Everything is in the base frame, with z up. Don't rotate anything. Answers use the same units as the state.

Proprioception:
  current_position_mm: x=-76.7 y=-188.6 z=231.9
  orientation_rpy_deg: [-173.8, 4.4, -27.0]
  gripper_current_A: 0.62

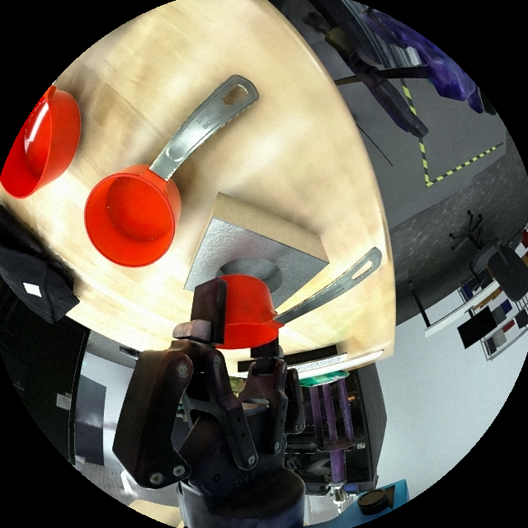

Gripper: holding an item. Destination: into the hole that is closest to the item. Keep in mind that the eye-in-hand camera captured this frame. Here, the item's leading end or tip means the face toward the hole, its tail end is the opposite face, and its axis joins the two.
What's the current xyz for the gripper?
x=-76.7 y=-188.6 z=231.9
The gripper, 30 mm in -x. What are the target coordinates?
x=-106.7 y=-188.6 z=231.9
